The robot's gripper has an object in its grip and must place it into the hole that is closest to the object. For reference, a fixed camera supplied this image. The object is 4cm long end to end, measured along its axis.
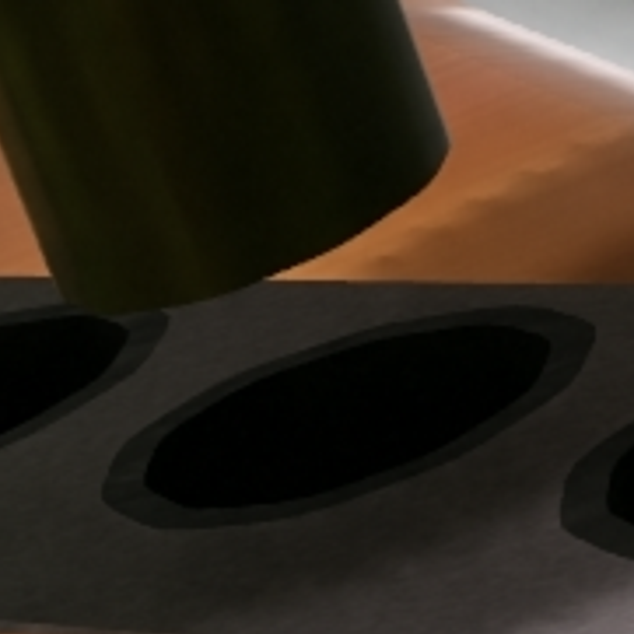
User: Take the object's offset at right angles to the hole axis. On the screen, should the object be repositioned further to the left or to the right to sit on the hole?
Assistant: It should be repositioned further to the right.
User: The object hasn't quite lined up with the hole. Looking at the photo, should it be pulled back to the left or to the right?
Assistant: It should be pulled back to the right.
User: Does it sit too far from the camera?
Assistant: Yes.
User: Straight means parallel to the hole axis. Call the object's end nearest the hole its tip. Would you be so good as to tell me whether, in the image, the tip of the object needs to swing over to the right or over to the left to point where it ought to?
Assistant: It needs to swing 2° over to the left.
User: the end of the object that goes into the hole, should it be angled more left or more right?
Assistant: left
